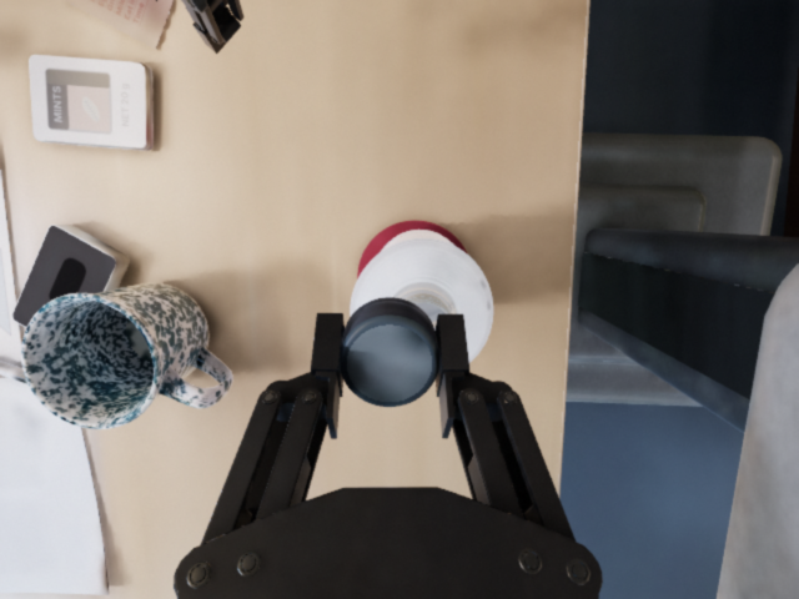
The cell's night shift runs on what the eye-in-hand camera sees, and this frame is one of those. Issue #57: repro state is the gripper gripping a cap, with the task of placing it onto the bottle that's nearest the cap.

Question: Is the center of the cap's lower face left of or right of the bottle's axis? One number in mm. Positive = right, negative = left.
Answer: -11.3

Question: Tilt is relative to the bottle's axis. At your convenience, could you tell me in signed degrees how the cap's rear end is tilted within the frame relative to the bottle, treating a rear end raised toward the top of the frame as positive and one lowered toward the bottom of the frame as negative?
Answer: -8°

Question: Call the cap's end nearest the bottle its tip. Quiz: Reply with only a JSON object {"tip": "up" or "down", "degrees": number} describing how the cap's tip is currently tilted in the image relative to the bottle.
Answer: {"tip": "up", "degrees": 8}

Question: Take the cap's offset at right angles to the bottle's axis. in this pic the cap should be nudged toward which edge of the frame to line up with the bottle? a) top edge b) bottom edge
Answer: b

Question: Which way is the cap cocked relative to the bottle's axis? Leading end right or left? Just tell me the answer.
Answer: Left
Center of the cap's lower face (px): (389, 340)
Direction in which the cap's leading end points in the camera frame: [-0.02, -0.31, 0.95]
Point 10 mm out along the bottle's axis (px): (423, 338)

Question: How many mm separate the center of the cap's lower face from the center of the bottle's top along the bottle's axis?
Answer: Hard to tell from nearly end-on: probably 10 to 29 mm. A look from the side would settle it.
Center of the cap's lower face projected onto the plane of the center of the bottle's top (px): (393, 323)
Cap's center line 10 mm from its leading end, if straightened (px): (387, 349)
